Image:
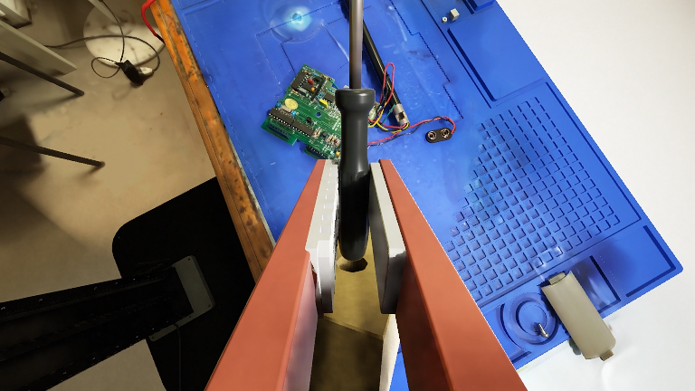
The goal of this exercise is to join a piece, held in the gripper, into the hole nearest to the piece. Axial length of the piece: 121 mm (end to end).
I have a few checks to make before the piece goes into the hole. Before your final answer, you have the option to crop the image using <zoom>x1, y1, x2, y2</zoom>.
<zoom>270, 150, 460, 340</zoom>
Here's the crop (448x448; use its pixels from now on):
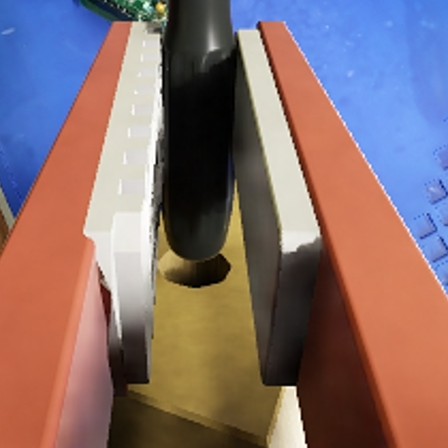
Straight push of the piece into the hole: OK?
Not yet. Swing the piece's back end 14 degrees away from the camera, pivoting on its leading end. Move the piece 2.6 mm away from the camera. Then slide it straight in.
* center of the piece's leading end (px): (196, 245)
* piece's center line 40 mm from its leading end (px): (199, 17)
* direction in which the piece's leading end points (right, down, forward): [0.00, 0.87, 0.49]
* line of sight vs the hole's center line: 57 degrees
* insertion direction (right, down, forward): [-0.02, 0.96, 0.28]
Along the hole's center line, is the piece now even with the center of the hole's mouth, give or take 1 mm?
no
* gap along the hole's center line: 5.4 mm
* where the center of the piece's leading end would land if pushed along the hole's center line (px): (195, 274)
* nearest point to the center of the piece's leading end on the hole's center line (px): (195, 237)
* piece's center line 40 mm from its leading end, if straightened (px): (203, 1)
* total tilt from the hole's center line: 14 degrees
